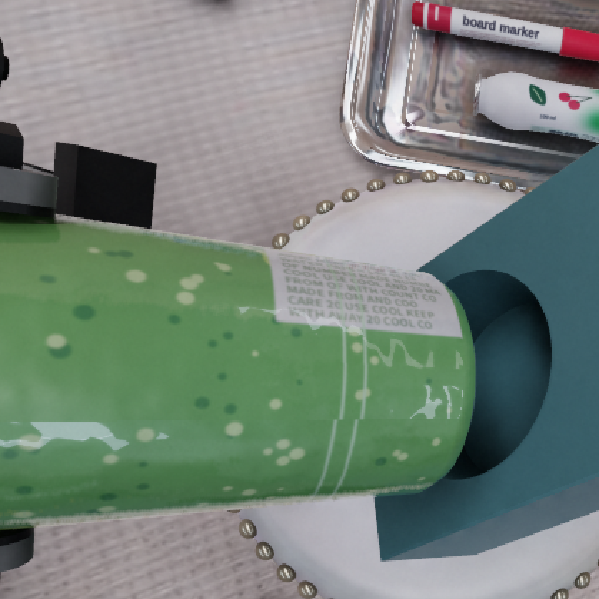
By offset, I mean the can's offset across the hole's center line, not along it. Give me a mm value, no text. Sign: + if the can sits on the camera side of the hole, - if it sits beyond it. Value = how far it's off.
3.4

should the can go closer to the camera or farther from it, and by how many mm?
farther from the camera, 3.4 mm

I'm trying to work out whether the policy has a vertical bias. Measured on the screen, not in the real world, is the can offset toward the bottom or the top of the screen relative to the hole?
Bottom

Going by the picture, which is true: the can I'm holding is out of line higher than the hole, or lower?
lower

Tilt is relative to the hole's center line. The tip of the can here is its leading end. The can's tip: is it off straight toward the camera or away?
Toward, by 17°.

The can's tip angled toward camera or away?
toward

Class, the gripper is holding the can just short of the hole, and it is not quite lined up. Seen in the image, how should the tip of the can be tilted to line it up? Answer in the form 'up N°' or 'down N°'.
down 13°
